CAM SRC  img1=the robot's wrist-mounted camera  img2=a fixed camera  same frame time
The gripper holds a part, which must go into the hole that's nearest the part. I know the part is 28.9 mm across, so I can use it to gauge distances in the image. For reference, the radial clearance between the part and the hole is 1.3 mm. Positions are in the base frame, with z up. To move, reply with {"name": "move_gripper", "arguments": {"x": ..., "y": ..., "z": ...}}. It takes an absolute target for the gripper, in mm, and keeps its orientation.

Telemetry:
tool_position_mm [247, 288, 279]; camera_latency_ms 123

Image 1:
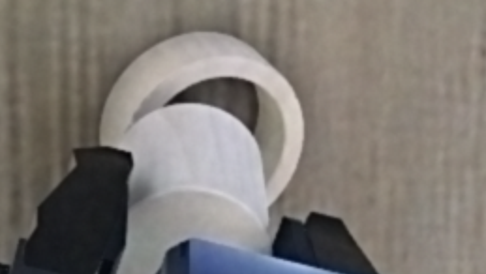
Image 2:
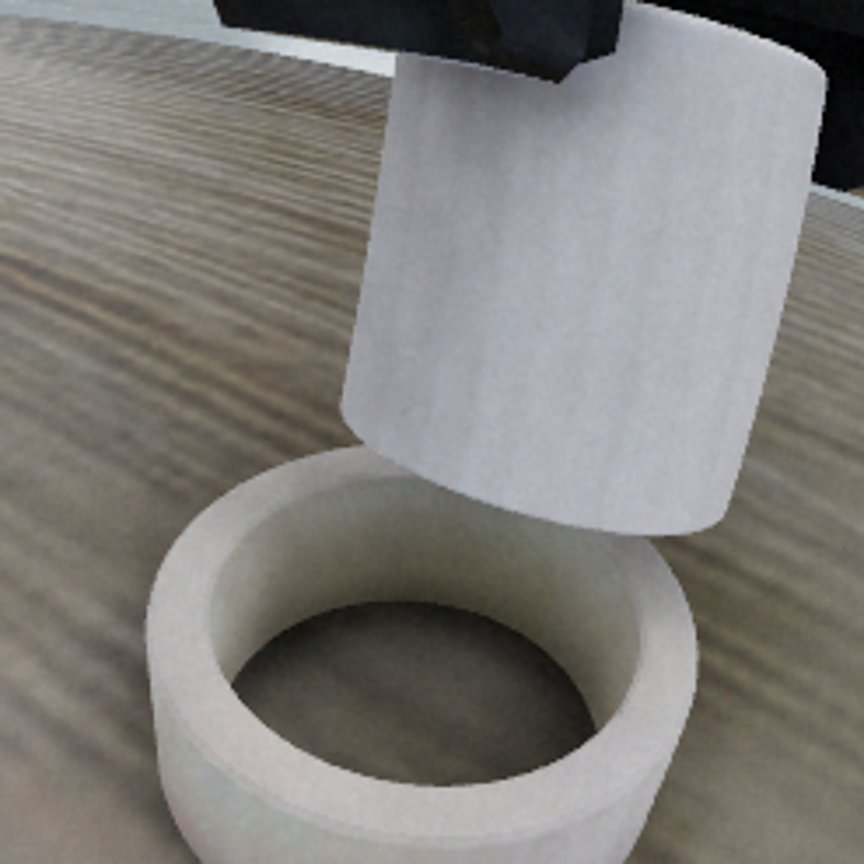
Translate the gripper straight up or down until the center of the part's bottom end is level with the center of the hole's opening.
{"name": "move_gripper", "arguments": {"x": 247, "y": 288, "z": 269}}
